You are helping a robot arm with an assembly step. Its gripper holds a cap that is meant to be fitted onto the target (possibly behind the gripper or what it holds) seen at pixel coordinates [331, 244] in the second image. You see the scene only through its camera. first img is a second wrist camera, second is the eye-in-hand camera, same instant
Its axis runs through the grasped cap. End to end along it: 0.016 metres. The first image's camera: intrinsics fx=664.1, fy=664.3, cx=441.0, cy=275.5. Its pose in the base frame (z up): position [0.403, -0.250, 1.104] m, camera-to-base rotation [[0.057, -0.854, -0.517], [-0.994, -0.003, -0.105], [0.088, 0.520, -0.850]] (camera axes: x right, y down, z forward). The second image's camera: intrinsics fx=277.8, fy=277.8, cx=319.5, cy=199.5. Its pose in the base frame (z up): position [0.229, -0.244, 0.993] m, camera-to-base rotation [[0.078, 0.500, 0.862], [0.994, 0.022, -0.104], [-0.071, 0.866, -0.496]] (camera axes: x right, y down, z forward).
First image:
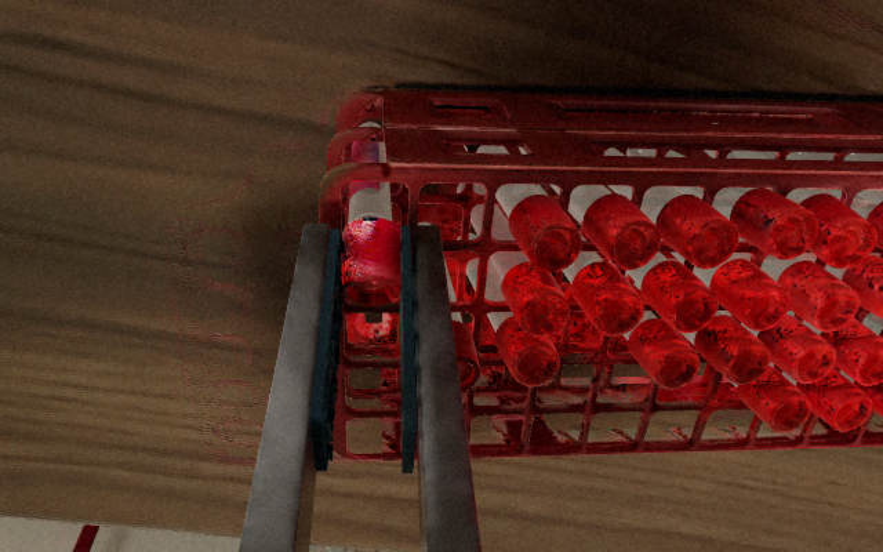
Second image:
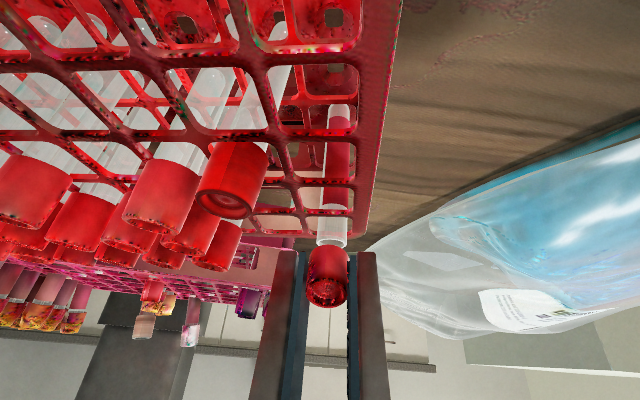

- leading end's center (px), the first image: (372, 233)
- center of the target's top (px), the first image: (370, 232)
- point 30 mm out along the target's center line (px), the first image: (369, 298)
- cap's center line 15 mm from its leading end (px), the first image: (371, 288)
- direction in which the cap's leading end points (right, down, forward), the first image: [-0.04, -0.86, 0.51]
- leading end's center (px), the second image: (329, 258)
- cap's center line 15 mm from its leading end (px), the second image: (326, 291)
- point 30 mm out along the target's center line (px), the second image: (326, 334)
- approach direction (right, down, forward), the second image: [0.07, -0.87, 0.50]
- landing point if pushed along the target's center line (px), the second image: (329, 246)
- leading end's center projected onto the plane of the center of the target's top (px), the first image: (372, 224)

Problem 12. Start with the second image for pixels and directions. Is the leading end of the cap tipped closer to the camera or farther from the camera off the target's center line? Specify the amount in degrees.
farther, 28°

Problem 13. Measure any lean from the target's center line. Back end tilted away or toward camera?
toward

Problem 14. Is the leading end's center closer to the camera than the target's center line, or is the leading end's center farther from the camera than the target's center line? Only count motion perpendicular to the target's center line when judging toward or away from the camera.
farther

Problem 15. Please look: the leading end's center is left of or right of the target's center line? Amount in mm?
left, 1 mm
